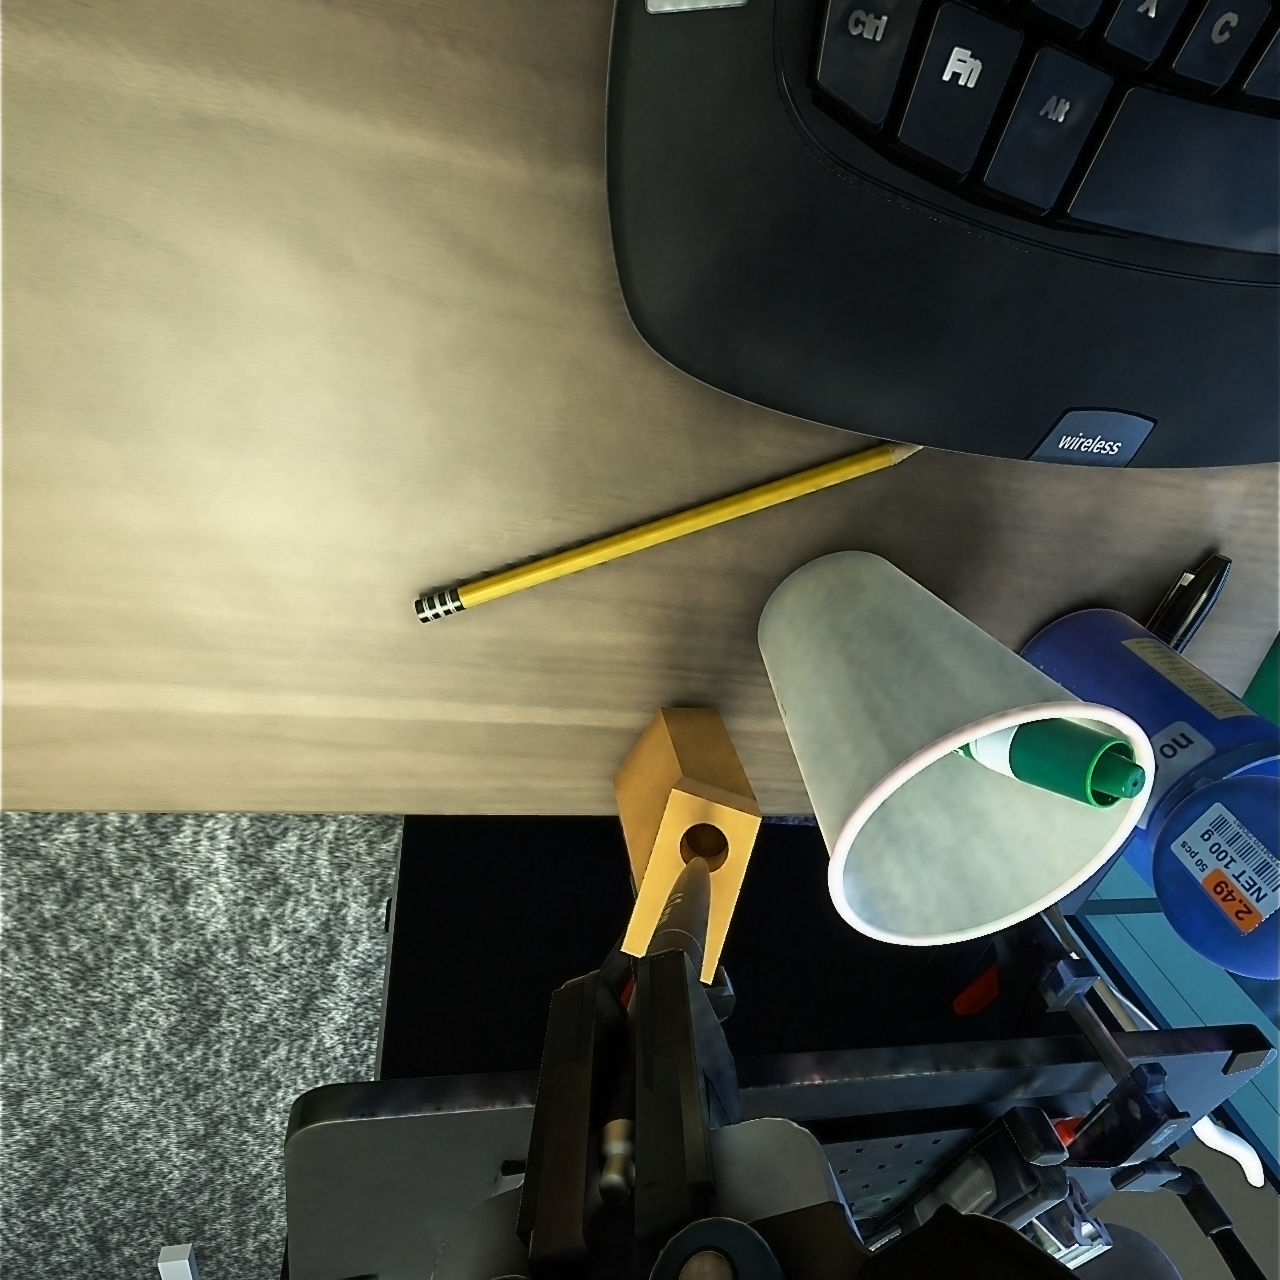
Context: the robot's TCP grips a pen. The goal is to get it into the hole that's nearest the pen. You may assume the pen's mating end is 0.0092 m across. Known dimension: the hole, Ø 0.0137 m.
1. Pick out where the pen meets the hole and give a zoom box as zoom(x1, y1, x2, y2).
zoom(630, 790, 780, 940)
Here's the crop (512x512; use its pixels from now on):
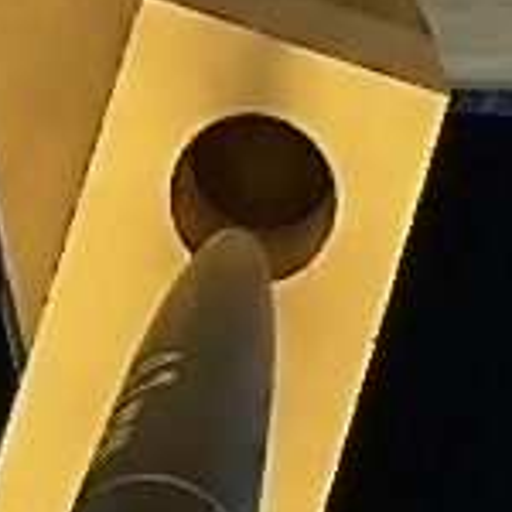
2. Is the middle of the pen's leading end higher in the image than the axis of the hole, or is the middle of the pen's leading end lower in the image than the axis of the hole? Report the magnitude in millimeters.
lower, 4.7 mm
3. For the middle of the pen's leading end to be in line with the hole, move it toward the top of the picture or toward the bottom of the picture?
up
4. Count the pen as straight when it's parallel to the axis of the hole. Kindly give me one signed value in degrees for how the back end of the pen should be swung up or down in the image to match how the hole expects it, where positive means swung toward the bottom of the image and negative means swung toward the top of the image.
-3°
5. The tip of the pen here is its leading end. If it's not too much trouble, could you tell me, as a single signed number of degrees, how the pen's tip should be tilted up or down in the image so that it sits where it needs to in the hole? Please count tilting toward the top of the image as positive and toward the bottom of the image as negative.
-3°
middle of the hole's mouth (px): (252, 198)
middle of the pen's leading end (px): (233, 260)
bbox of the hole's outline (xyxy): [169, 113, 336, 284]
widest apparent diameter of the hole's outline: 173 px
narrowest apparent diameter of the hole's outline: 165 px
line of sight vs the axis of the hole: 9°
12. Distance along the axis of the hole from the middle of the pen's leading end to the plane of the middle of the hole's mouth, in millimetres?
Can't tell exactly when looking along the axis: roughly 0 to 17 mm. A look from the side would settle it.
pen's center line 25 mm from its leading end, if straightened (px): (217, 324)
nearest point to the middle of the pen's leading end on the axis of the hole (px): (252, 201)
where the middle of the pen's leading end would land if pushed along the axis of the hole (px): (234, 257)
